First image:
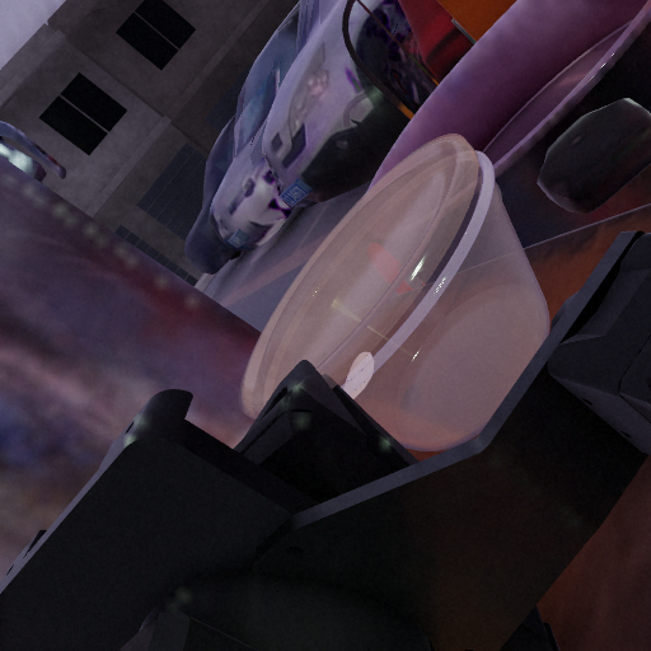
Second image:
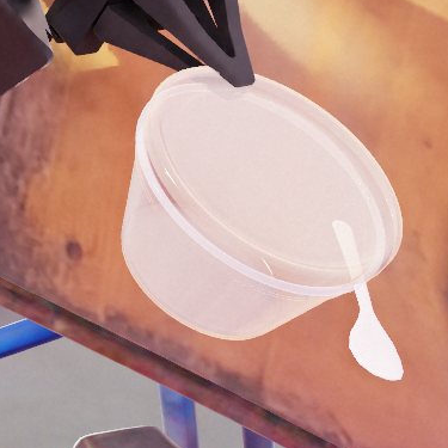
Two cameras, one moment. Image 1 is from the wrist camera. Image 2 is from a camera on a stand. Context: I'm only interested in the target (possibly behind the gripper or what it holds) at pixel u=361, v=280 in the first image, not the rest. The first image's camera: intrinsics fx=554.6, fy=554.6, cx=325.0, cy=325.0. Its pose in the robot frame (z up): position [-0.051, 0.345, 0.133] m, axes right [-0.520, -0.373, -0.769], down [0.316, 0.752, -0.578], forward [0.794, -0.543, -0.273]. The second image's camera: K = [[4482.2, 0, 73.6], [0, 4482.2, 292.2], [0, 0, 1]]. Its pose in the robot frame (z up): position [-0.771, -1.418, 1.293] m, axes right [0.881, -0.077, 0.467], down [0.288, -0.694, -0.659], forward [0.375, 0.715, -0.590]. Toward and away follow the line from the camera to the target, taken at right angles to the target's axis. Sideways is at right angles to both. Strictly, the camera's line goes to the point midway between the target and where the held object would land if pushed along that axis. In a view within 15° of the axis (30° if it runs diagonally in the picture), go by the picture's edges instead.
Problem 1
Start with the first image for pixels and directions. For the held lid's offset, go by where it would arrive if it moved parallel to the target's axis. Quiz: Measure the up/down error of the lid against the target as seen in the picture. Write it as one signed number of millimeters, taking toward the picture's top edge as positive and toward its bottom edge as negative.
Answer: -2.3 mm
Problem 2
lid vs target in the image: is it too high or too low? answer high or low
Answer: low
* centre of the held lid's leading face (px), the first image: [351, 280]
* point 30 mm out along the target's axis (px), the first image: [306, 237]
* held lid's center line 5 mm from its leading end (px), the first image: [342, 273]
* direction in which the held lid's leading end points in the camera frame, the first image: [0.77, 0.57, 0.28]
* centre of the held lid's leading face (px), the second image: [270, 180]
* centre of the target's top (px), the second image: [263, 185]
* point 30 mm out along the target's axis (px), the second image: [293, 144]
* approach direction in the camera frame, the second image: [-0.47, 0.66, 0.59]
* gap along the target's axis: 3.3 mm
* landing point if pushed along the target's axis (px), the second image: [266, 184]
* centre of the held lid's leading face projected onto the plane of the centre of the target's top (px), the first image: [357, 284]
